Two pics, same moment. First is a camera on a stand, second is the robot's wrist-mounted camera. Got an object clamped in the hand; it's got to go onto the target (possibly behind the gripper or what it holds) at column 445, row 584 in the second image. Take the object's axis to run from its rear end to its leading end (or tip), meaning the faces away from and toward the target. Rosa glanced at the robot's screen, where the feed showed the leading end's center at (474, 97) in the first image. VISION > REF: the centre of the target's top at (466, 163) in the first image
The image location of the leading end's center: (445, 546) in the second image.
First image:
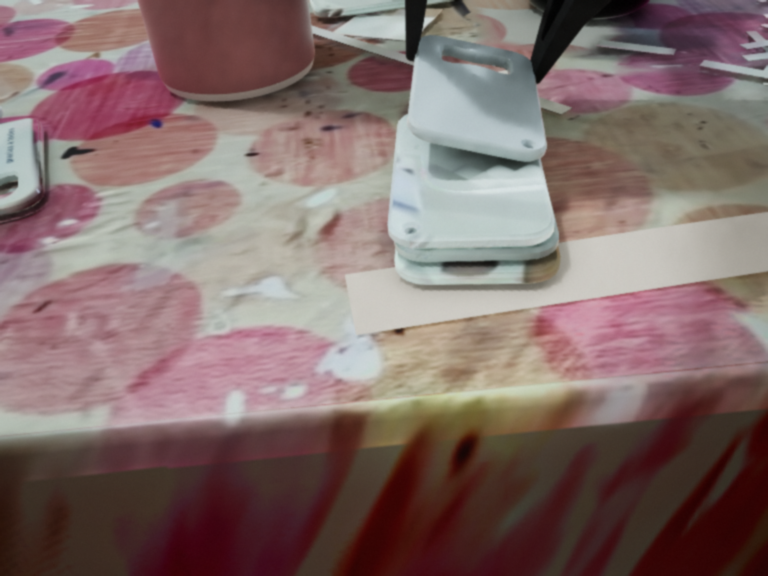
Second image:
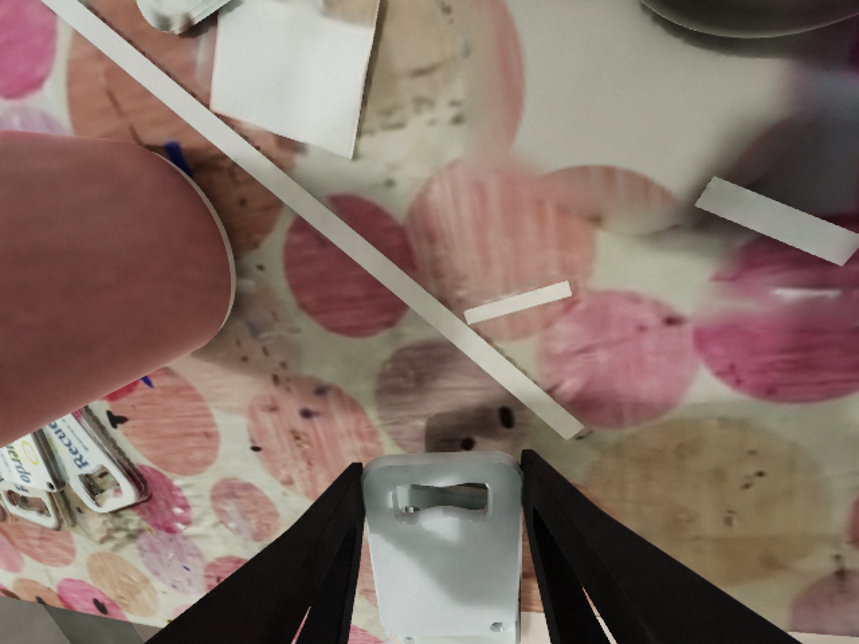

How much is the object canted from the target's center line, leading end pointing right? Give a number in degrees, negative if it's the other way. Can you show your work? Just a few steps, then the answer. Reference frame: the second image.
Leading end at (445, 546)
10 mm back along its center line: (446, 578)
If it were straight, that would be at (437, 576)
The difference has a component of 8.7 px right
At about 3.54 px/mm, that's 8.7 / 3.54 = 2.5 mm
Its rear end leans asin(2.5 / 10) = 14° that way, so its leading end points left
Answer: -14
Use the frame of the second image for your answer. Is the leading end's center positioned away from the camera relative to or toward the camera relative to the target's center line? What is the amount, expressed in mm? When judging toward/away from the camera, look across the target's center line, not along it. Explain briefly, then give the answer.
The second image: leading end at (445, 546), target at (445, 584)
The first image: leading end at (474, 97), target at (466, 163)
Let g be the gap along the axis, d the offset away from the second image's camera, and s the offset to the right in the second image
s ≈ -3.0 mm
In the second image it looks -9.5 mm out along the axis: 0.82 g + 0.57 d + 0.01 s = -9.5
In the first image it looks 22.8 mm out along the axis: 0.86 g - 0.49 d - 0.09 s = 22.8
Solving: g = 9.2 mm, d = -29.8 mm
Answer: toward, 29.8 mm
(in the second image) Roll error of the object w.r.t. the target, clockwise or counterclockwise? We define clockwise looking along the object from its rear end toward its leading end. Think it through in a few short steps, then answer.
Across its leading end, its midline runs from (372, 548) to (518, 544)
Matched to the target, that would run from (372, 550) to (518, 542)
So it's rolled about 2° clockwise
Answer: clockwise
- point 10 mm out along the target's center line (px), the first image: (466, 136)
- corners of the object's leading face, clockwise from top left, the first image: (416, 41), (529, 64), (545, 168), (404, 139)
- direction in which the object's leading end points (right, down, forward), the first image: [-0.18, 0.72, 0.67]
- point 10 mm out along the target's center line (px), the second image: (438, 612)
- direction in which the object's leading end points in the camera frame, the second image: [0.01, -0.37, 0.93]
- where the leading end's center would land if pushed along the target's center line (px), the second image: (450, 523)
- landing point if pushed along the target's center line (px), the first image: (473, 121)
